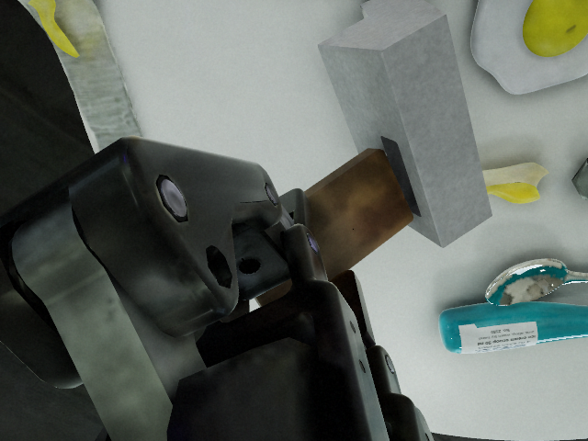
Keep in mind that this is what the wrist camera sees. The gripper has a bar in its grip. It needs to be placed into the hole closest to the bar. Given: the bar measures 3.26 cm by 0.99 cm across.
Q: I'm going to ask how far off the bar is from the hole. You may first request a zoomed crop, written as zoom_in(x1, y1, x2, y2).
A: zoom_in(260, 90, 460, 290)
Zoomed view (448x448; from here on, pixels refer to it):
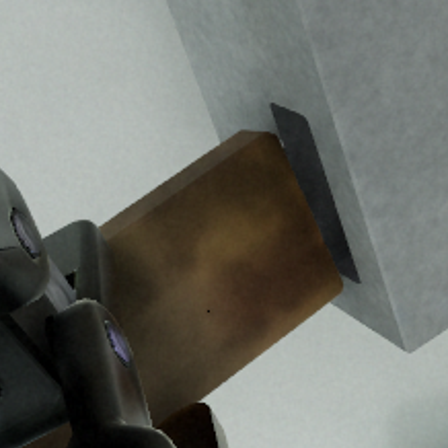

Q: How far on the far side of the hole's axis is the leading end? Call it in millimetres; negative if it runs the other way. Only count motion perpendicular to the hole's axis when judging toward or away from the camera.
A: 4.5

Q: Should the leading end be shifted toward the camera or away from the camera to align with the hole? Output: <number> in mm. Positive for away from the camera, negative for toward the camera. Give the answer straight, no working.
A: -4.5

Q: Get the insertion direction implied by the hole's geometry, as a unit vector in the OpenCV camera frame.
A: [0.84, -0.52, 0.14]

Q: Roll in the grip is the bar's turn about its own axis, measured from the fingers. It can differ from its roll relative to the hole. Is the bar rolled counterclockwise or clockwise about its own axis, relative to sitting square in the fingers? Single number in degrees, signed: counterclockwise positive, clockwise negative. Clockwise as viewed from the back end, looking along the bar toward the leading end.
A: -0.6

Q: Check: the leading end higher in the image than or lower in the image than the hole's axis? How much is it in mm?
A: Lower, 0.1 mm

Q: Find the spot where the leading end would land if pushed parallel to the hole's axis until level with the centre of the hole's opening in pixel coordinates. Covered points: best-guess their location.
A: (308, 201)

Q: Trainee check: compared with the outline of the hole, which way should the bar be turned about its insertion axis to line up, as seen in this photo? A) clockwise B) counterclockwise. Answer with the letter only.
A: A

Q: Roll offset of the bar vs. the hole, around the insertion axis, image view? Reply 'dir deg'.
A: ccw 8.8

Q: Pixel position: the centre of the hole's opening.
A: (316, 195)

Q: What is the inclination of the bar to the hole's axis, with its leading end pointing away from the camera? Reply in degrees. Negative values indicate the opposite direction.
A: 5.7

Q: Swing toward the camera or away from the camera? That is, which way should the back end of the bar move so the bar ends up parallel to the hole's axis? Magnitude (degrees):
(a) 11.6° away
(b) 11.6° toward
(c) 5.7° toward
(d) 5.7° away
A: d

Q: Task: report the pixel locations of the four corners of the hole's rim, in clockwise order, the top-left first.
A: (268, 101), (306, 116), (362, 286), (324, 264)

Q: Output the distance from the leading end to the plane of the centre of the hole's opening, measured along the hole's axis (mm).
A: 2.3 mm

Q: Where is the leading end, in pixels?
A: (297, 208)

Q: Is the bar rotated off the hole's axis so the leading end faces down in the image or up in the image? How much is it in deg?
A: Up, 3.7°
